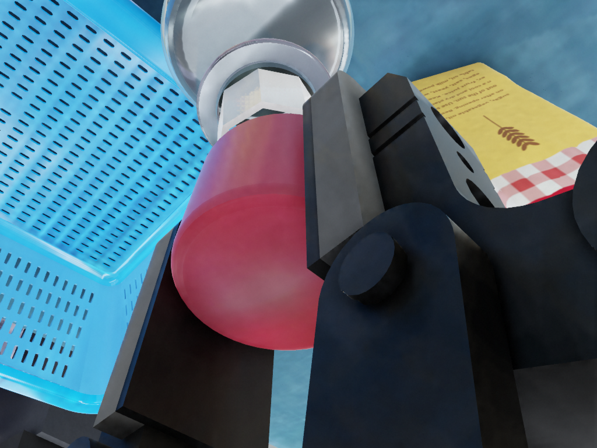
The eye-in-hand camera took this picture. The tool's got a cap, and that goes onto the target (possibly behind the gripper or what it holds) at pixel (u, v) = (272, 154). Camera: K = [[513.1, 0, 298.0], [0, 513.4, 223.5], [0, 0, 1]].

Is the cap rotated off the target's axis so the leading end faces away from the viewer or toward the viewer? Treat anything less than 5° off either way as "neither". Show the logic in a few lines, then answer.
Leading end at (289, 196)
20 mm back along its center line: (279, 280)
If it were straight, that would be at (301, 281)
The difference has a component of 2.3 px toward the viewer
At about 5.36 px/mm, that's 2.3 / 5.36 = 0.4 mm
Its back end leans asin(0.4 / 20) = 1° that way, so its leading end points away from the viewer
So: neither
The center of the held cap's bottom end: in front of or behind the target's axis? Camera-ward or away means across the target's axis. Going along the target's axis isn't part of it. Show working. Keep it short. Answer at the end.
Leading end at (289, 196), target at (272, 154)
Gap along the axis ≈ 25.6 mm
Pushed straight on, it lands at (278, 124)
Its miss has a component of 28.6 px toward the viewer
Scale that way ≈ 4.28 px/mm
Offset = 28.6 / 4.28 = 6.7 mm
So: in front
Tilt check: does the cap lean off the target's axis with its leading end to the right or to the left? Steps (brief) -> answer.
Leading end at (289, 196)
20 mm back along its center line: (279, 280)
If it were straight, that would be at (301, 281)
The difference has a component of 22.3 px to the left
At about 7.46 px/mm, that's 22.3 / 7.46 = 3.0 mm
Its back end leans asin(3.0 / 20) = 9° that way, so its leading end points to the right
So: right
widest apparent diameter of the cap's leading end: 180 px
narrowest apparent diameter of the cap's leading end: 149 px
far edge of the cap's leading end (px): (297, 263)
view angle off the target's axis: 30°
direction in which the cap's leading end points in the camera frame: [0.05, -0.61, 0.79]
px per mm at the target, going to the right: 4.7
